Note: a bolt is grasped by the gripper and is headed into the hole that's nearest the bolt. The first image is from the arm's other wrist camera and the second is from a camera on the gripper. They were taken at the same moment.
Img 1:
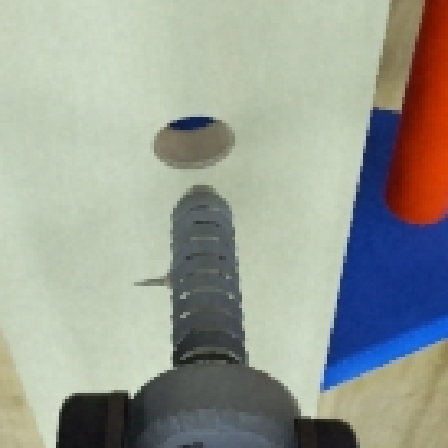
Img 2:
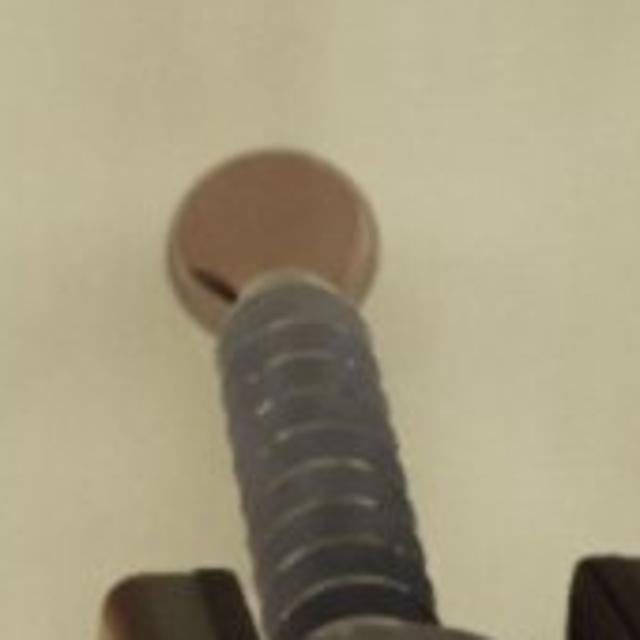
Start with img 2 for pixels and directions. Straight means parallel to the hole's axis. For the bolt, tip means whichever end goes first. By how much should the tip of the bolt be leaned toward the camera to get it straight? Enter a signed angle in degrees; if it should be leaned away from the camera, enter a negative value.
-17°
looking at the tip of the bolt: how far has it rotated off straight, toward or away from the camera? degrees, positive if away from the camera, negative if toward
-17°
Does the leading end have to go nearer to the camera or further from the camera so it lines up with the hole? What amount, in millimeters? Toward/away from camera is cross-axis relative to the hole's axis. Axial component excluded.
nearer, 0.3 mm
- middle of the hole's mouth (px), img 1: (193, 144)
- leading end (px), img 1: (201, 199)
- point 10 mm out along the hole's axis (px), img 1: (200, 193)
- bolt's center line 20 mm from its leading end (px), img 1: (205, 289)
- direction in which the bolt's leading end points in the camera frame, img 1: [0.02, -0.51, 0.86]
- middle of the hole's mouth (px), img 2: (272, 251)
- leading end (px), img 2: (284, 307)
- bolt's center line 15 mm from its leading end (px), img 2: (315, 456)
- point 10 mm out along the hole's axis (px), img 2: (283, 297)
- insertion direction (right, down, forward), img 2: [0.07, -0.31, 0.95]
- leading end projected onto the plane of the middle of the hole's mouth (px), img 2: (272, 256)
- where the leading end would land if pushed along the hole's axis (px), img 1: (193, 142)
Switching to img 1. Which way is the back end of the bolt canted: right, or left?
It's canted left.
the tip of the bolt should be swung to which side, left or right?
left
